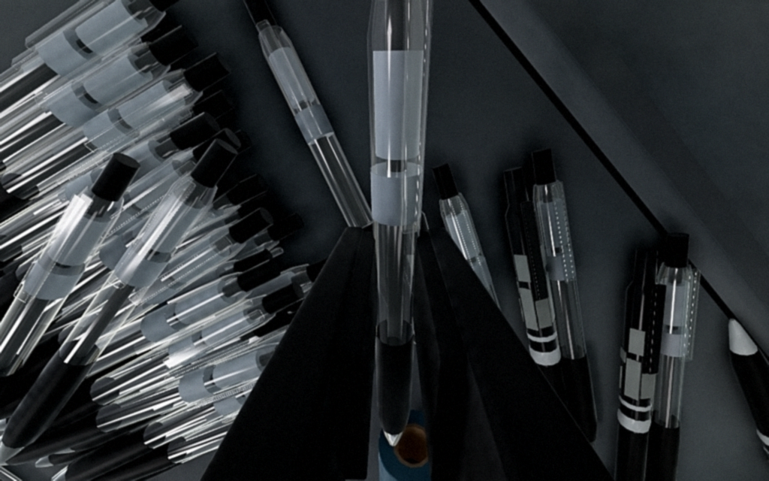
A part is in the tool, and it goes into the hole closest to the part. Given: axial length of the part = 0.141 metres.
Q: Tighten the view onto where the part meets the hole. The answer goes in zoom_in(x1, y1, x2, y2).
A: zoom_in(330, 360, 450, 480)
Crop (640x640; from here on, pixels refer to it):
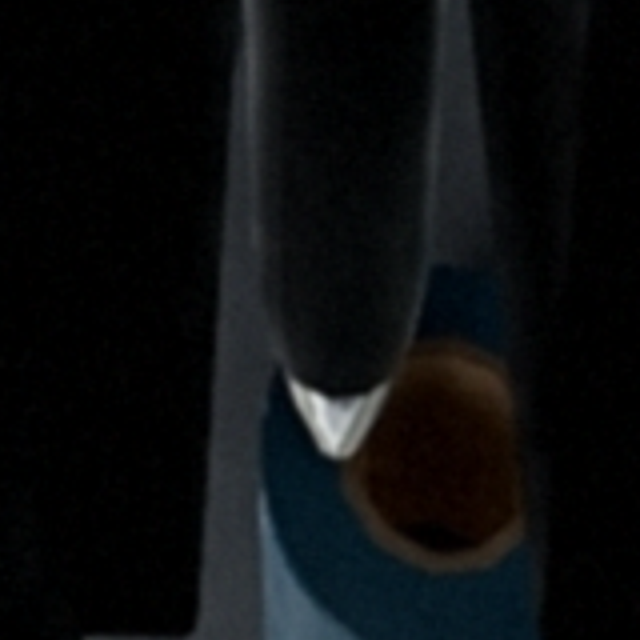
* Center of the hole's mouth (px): [443, 448]
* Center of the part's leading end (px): [338, 442]
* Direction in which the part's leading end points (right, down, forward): [0.01, 0.86, 0.51]
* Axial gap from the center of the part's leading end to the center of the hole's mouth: 1.6 mm
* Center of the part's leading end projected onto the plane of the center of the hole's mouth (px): [338, 452]
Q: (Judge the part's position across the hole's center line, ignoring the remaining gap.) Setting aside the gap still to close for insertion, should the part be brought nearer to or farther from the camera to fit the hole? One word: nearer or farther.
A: farther
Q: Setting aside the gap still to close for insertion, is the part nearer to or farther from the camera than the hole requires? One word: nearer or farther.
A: nearer
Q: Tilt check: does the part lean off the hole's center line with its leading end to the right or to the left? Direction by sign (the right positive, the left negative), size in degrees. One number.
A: 1
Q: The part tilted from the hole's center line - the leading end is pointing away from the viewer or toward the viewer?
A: Toward
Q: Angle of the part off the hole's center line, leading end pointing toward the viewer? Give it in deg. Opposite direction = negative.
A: 4
